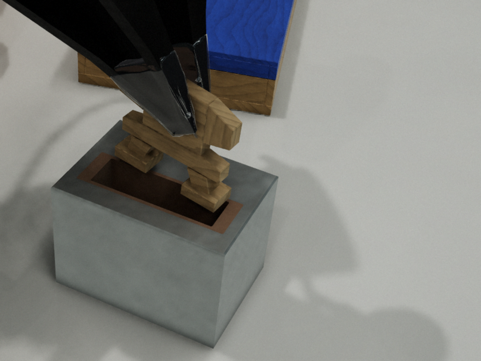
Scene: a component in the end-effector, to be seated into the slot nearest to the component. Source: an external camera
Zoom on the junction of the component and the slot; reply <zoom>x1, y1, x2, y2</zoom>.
<zoom>0, 50, 260, 310</zoom>
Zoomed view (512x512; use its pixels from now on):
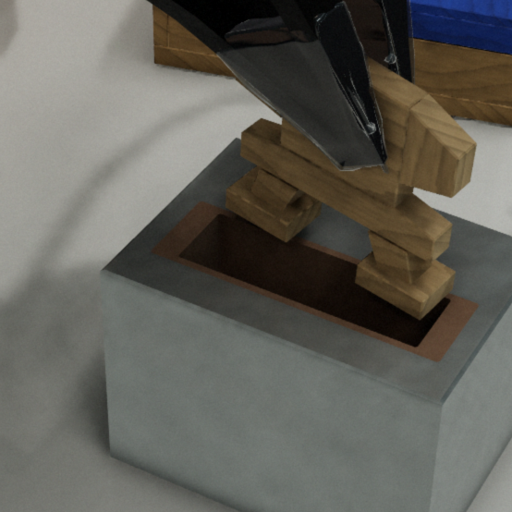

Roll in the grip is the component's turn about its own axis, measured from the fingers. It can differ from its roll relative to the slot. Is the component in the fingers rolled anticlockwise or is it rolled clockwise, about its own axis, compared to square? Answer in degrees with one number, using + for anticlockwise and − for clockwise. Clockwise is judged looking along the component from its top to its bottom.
1

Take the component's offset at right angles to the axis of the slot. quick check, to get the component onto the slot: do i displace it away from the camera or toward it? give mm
toward the camera, 5.0 mm

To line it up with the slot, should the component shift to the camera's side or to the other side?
the camera's side

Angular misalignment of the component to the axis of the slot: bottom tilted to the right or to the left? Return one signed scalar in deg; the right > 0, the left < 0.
-2

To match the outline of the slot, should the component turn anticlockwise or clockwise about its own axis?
anticlockwise

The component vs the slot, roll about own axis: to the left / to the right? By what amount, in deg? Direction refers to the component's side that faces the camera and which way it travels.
left, 9 degrees

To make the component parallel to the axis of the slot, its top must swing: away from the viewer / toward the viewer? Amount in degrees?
away, 4 degrees

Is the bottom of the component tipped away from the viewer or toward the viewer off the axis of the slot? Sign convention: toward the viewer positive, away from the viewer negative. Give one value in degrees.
-4

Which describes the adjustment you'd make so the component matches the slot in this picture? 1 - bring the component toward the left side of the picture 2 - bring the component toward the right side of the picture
1

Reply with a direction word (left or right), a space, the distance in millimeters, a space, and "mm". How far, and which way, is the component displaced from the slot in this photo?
right 4.0 mm

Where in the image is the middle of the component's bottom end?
[337, 248]

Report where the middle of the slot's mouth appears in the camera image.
[314, 278]

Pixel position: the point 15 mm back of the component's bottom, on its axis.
[343, 189]

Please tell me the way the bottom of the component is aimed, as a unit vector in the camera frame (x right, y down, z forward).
[-0.13, 0.72, 0.68]

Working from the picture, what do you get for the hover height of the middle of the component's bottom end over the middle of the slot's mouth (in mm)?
3.4 mm

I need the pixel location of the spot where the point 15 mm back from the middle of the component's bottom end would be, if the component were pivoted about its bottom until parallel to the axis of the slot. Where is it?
[341, 185]

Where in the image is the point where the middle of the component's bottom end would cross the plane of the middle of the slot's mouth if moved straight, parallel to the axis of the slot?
[336, 262]
